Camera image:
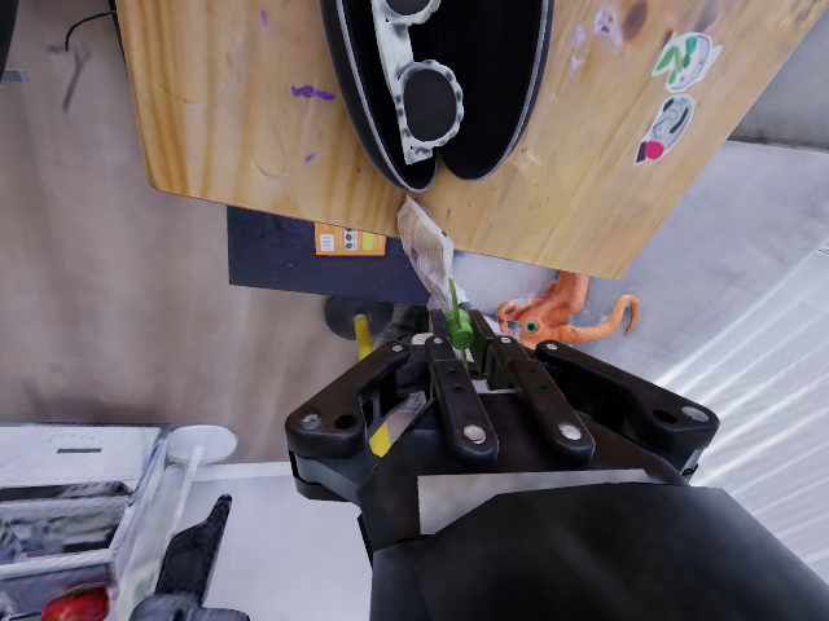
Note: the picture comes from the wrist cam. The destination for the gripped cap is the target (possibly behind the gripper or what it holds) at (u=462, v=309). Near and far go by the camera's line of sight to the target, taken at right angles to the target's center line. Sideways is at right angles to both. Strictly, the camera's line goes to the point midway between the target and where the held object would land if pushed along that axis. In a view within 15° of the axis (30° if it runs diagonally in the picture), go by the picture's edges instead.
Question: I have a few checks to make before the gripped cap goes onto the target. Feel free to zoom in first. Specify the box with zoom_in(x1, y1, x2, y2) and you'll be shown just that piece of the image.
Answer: zoom_in(390, 250, 520, 380)
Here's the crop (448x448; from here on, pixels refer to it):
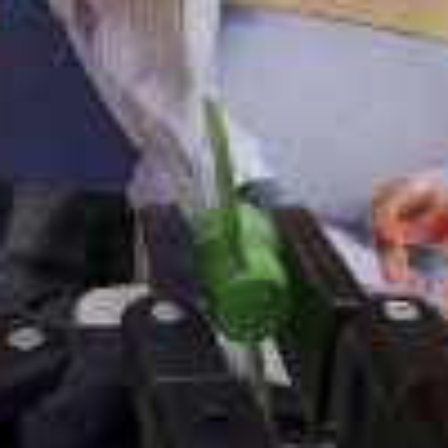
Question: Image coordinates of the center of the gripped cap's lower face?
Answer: [221, 247]
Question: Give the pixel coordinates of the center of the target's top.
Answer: [251, 204]
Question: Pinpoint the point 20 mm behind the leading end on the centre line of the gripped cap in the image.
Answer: [254, 311]
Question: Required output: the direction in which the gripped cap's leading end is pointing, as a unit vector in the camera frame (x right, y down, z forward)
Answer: [-0.13, -0.46, 0.88]
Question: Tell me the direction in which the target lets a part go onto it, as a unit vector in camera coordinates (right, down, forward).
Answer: [-0.27, -0.58, 0.77]
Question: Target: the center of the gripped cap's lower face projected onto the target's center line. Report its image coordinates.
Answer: [269, 230]
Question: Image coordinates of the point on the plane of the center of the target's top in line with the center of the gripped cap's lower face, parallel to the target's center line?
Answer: [205, 221]
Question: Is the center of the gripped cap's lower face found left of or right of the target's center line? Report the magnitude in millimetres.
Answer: Left, 8.4 mm
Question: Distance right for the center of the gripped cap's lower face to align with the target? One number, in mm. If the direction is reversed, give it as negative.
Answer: 8.4
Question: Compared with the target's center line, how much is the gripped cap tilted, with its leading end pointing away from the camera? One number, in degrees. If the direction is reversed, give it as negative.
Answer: 12
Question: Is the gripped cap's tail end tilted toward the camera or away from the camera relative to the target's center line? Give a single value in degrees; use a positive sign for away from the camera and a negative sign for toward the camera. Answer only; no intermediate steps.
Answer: -12
